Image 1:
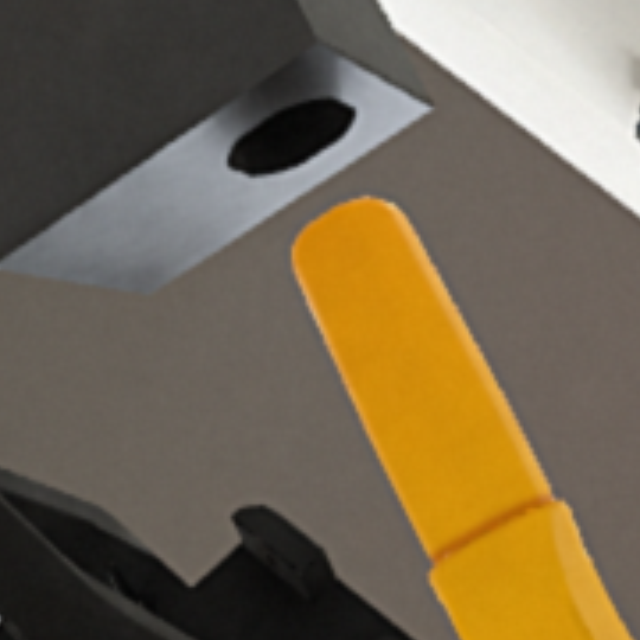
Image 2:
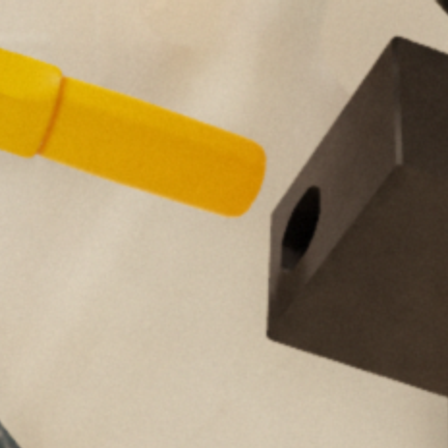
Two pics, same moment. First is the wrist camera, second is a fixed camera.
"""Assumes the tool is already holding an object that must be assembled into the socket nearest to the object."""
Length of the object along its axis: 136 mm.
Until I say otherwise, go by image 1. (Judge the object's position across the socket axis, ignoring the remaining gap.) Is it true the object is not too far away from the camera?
No
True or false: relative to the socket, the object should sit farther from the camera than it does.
False
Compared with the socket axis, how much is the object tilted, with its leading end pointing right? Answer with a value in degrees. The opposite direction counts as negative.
-2
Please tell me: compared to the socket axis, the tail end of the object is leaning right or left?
right
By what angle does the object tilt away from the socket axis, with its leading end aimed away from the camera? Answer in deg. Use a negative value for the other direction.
0
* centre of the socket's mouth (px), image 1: (292, 138)
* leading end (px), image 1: (338, 220)
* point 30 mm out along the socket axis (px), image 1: (433, 441)
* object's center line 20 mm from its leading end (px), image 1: (437, 417)
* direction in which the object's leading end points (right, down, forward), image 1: [-0.44, -0.80, 0.40]
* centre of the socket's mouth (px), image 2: (300, 229)
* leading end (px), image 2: (255, 184)
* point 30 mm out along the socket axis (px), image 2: (98, 161)
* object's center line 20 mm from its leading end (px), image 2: (120, 139)
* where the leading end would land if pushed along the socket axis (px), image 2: (304, 200)
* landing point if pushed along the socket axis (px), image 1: (307, 154)
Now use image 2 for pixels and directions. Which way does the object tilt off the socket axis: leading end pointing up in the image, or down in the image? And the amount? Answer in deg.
0°
